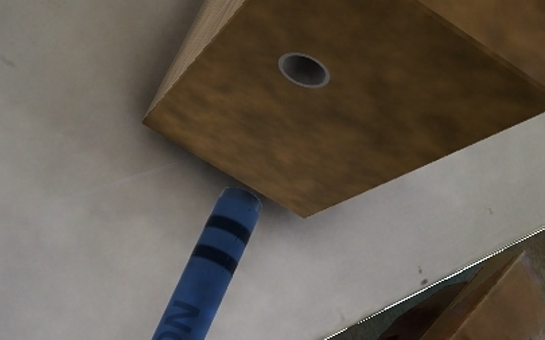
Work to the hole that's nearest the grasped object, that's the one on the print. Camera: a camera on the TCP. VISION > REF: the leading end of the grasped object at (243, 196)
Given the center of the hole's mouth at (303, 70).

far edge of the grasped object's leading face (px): (239, 204)
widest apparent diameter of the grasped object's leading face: 42 px
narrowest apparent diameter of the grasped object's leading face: 17 px
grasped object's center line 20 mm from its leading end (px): (197, 297)
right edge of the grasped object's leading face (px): (262, 205)
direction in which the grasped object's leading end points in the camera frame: [0.42, -0.86, 0.30]

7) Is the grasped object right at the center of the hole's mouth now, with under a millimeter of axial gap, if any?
no
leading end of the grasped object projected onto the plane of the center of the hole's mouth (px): (307, 54)
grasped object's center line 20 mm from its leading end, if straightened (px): (197, 297)

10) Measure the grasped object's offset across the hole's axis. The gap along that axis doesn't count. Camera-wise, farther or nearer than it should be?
Nearer

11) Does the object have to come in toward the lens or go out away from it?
out
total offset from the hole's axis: 5 mm
